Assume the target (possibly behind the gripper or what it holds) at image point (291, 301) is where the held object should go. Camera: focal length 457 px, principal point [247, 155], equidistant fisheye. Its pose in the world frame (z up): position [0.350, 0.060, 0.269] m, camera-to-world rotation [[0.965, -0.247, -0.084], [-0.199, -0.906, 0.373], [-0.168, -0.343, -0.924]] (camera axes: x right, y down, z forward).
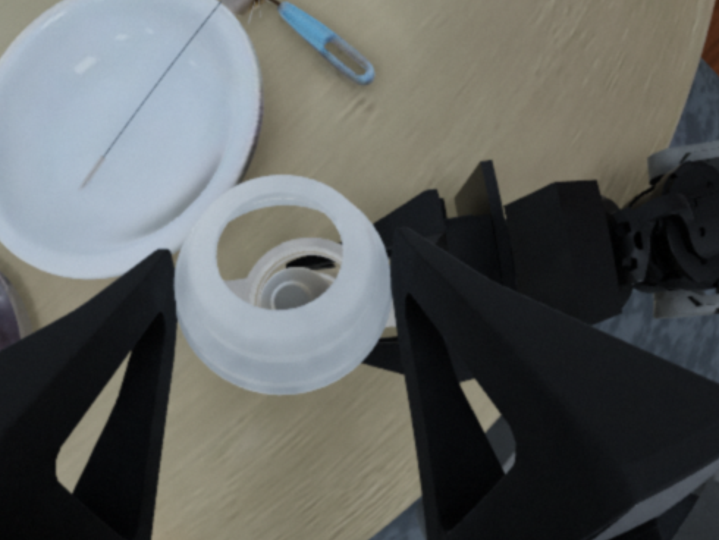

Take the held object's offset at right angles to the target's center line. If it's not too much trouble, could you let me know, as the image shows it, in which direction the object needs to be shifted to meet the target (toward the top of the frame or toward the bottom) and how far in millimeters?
Toward the bottom of the frame, 2.4 mm

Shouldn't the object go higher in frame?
No

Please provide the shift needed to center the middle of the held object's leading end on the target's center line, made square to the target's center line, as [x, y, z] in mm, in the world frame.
[-0.1, -2.5, 0.0]

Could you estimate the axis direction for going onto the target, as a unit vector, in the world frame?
[0.00, 0.00, -1.00]

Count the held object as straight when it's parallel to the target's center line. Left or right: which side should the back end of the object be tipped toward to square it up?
Left

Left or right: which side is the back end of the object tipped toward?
Right

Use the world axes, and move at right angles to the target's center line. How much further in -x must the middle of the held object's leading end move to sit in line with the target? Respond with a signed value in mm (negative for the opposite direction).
+0.1

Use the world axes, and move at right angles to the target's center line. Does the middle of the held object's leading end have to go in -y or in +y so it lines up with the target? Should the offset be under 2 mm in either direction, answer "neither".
-y

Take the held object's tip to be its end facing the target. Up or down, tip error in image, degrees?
Down 15.8°

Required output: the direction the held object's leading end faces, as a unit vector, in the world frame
[-0.12, -0.25, -0.96]

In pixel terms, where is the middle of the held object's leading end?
[282, 288]

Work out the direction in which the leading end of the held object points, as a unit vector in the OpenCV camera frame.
[0.10, 0.59, 0.80]

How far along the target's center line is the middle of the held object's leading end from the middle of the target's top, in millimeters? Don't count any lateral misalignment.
Hard to tell when looking along the axis: roughly 16 to 31 mm. A look from the side would settle it.

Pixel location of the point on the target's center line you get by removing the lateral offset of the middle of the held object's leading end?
[284, 298]

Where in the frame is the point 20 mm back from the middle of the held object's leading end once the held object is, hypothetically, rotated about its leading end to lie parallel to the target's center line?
[273, 282]

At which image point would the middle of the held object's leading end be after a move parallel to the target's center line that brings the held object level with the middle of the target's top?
[289, 292]
